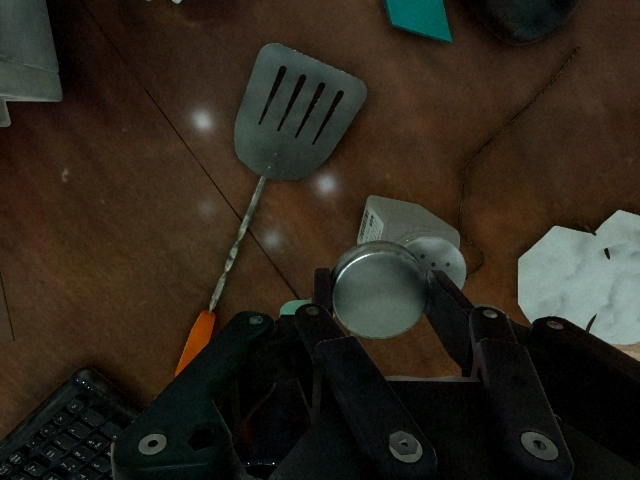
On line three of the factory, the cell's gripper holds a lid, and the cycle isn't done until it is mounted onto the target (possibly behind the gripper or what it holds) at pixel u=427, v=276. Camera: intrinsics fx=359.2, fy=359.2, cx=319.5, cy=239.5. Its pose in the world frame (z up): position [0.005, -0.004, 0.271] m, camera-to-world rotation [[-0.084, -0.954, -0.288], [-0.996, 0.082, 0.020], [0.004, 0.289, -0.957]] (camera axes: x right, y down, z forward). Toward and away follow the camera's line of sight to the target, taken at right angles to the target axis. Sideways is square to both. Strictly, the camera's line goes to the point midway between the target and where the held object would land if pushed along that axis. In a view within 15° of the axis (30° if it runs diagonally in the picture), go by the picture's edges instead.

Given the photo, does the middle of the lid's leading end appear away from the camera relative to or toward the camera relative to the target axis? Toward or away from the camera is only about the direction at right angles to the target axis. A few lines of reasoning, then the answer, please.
Leading end at [376, 285], target at [427, 276]
Gap along the axis ≈ 14.6 mm
Pushed straight on, it lands at [372, 273]
Its miss has a component of 28.2 px toward the camera
Scale that way ≈ 1.84 px/mm
Offset = 28.2 / 1.84 = 15.3 mm
So: Toward
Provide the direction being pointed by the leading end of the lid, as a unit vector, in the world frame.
[0.02, 0.00, -1.00]
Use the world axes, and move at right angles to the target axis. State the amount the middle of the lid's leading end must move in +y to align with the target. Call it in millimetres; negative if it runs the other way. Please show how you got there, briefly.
Move right ≈ 23.5 mm, along [0.44, -0.90, 0.00]
Move away from the camera ≈ 15.4 mm, along [-0.90, -0.44, 0.00]
y: 23.5 × -0.9 + 15.4 × -0.44 = -27.9 mm
So: -27.9
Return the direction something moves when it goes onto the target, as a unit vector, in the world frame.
[0.00, 0.00, -1.00]
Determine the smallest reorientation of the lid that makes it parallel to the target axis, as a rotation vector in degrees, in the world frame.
[0, 1, 0]
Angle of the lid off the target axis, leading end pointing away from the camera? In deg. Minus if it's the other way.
-1
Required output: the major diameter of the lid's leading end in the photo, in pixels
97
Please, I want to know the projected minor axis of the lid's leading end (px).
87
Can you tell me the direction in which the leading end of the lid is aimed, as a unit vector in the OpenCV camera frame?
[-0.01, -0.31, 0.95]
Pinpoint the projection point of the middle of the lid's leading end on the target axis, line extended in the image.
[437, 288]
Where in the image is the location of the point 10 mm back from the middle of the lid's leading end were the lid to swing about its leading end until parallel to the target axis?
[380, 295]
